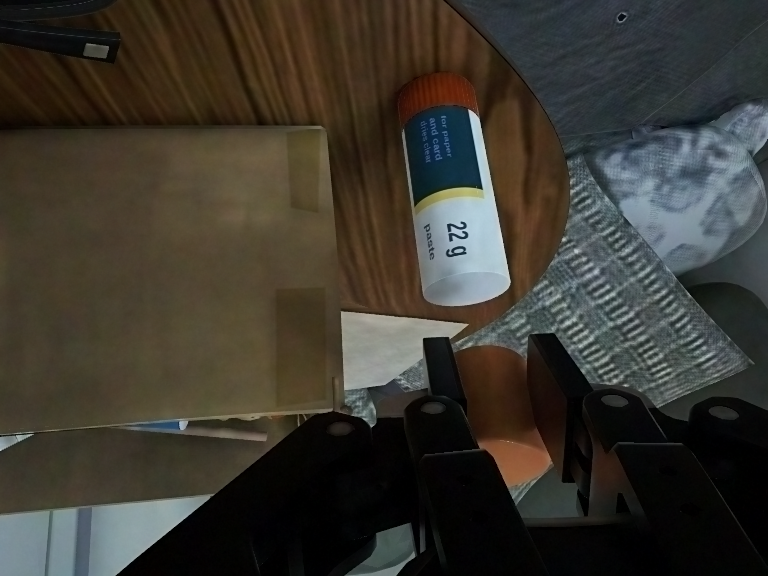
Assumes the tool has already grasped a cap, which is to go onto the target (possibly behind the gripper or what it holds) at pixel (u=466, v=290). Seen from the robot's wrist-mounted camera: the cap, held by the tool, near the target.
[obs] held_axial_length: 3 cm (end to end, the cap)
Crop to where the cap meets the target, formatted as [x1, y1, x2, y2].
[330, 220, 650, 540]
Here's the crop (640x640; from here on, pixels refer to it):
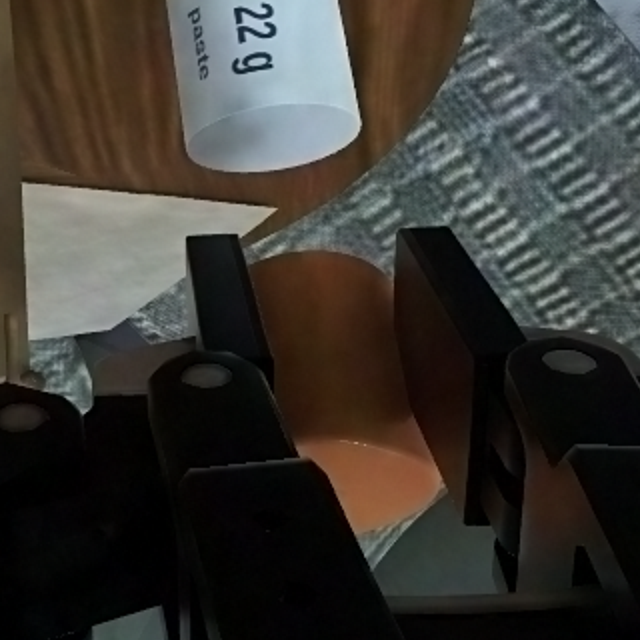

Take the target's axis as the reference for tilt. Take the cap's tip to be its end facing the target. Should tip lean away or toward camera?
toward

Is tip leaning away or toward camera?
away
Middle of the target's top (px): (273, 140)
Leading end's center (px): (300, 310)
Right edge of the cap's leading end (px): (396, 296)
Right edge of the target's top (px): (362, 126)
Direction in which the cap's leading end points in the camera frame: [-0.03, -0.71, 0.71]
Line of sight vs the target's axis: 68 deg
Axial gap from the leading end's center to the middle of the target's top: 27 mm
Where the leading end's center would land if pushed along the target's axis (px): (273, 141)
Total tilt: 23 deg
